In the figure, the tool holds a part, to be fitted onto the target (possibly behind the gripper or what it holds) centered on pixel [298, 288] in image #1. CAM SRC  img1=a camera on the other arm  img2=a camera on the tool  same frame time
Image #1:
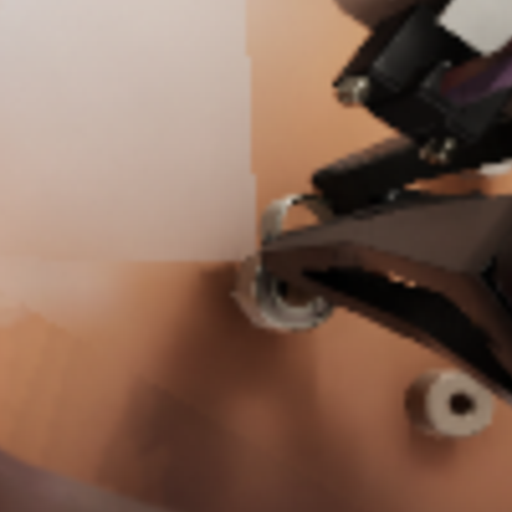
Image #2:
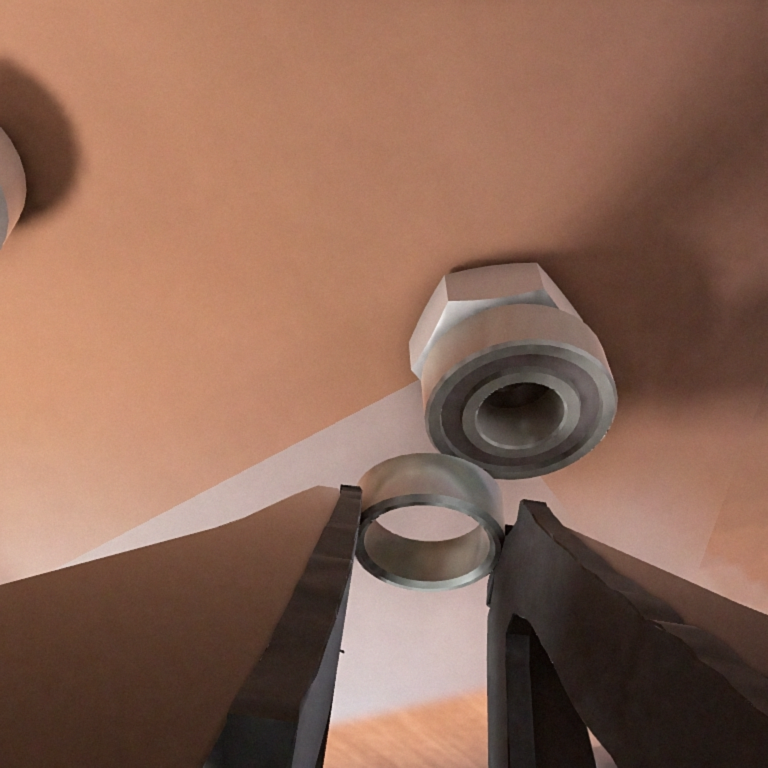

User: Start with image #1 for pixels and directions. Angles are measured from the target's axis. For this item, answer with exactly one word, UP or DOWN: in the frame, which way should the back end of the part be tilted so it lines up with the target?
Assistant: DOWN
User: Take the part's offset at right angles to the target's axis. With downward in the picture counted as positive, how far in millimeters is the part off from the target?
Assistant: -14.4 mm
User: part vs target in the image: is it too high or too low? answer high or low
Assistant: high
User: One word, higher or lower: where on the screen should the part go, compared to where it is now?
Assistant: lower
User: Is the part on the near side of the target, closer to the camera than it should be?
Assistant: Yes
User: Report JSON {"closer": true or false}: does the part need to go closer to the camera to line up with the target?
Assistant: {"closer": false}
